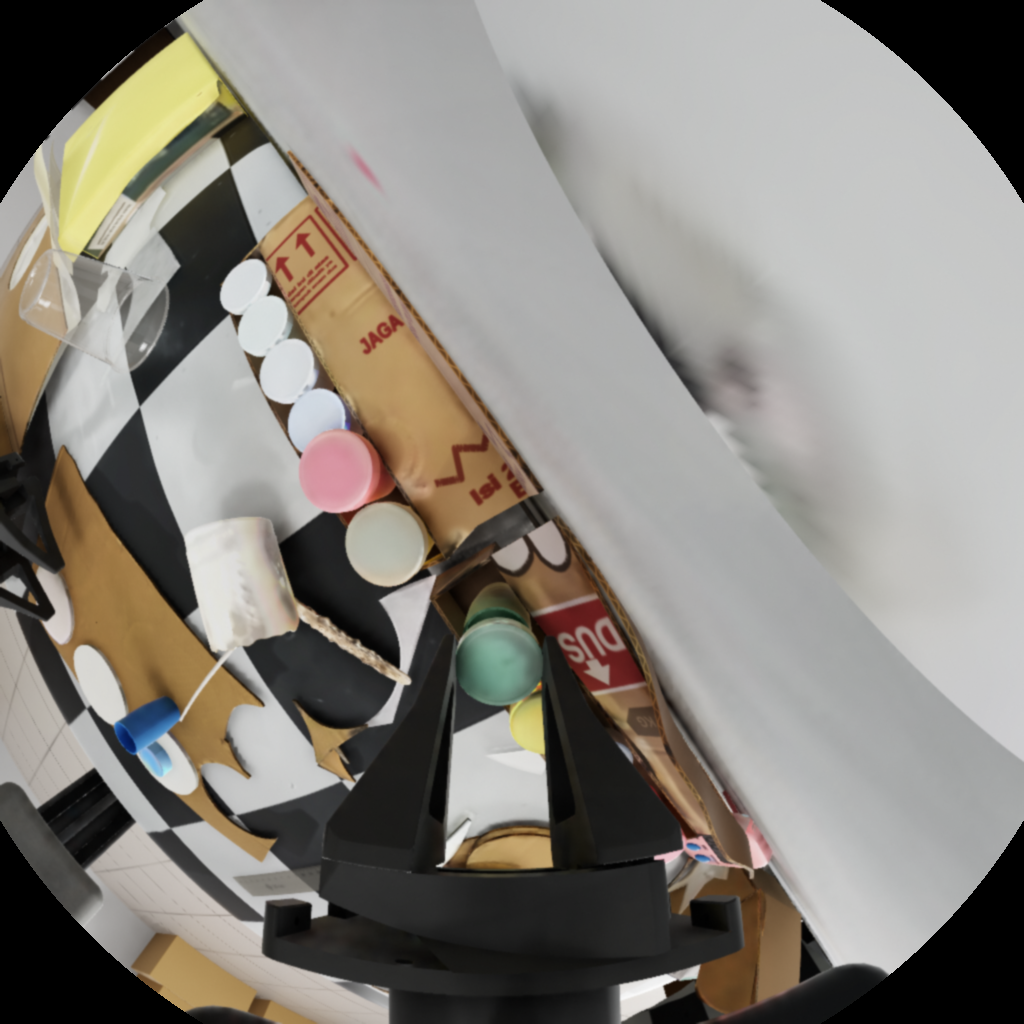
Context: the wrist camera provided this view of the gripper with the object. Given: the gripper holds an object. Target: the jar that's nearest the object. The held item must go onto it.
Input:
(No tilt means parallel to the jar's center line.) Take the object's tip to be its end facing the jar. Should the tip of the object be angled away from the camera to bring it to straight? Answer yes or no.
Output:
no
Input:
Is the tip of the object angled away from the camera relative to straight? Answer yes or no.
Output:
yes
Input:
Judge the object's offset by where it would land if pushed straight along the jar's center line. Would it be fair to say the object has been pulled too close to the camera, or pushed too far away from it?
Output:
pushed
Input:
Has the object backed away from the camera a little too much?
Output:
Yes
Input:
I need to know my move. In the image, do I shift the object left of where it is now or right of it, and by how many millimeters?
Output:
Left of it, 1.1 mm
